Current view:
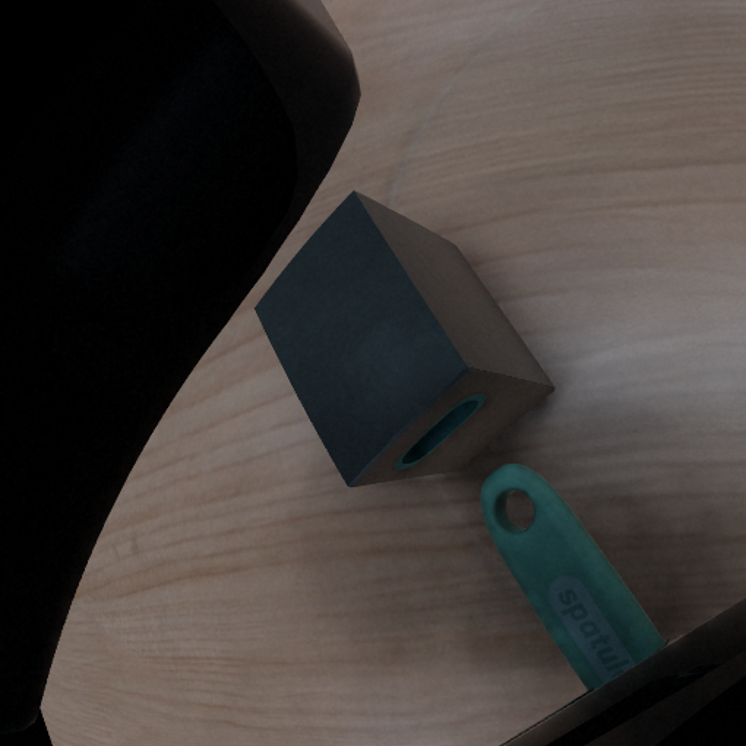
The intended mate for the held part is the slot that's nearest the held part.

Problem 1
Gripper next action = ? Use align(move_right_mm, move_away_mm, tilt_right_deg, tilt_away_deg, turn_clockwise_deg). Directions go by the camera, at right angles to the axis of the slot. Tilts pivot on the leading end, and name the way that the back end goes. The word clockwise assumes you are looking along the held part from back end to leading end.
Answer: align(-4.5, -4.2, 1, 0, 0)
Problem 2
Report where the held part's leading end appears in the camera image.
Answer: [495, 471]
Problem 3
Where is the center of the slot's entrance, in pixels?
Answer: [439, 432]
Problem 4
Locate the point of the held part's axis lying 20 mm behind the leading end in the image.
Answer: [556, 564]
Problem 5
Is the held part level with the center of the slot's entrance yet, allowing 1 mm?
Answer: no
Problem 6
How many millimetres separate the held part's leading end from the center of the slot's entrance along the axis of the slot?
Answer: 10.7 mm
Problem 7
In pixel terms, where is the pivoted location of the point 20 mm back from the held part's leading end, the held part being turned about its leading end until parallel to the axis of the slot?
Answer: [557, 563]
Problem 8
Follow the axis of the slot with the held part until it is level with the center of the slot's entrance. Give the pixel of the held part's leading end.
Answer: [464, 424]
